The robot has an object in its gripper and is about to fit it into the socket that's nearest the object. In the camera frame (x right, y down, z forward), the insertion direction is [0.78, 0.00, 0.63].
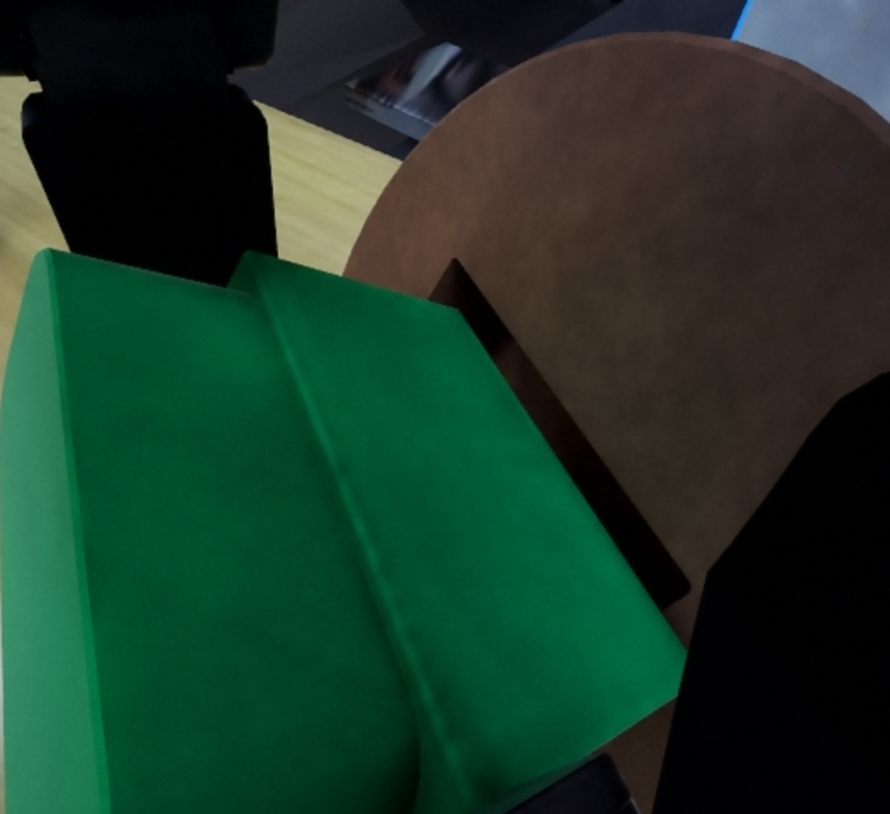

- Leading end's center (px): (488, 516)
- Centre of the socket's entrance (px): (490, 457)
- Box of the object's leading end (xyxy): [365, 306, 705, 770]
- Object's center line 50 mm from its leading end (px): (138, 546)
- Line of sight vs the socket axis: 45°
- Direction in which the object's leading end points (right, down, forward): [0.72, 0.08, 0.69]
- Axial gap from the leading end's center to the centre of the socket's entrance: 5.8 mm
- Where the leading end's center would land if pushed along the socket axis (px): (513, 511)
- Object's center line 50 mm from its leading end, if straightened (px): (125, 578)
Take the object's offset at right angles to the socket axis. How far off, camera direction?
3.6 mm too close to the camera.
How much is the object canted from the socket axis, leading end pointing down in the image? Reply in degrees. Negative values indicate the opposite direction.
3
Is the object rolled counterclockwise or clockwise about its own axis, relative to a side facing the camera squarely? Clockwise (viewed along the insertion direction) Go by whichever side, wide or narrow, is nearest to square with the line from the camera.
Counterclockwise
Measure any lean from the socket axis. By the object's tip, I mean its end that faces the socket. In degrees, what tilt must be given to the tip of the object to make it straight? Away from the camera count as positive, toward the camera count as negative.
-5°
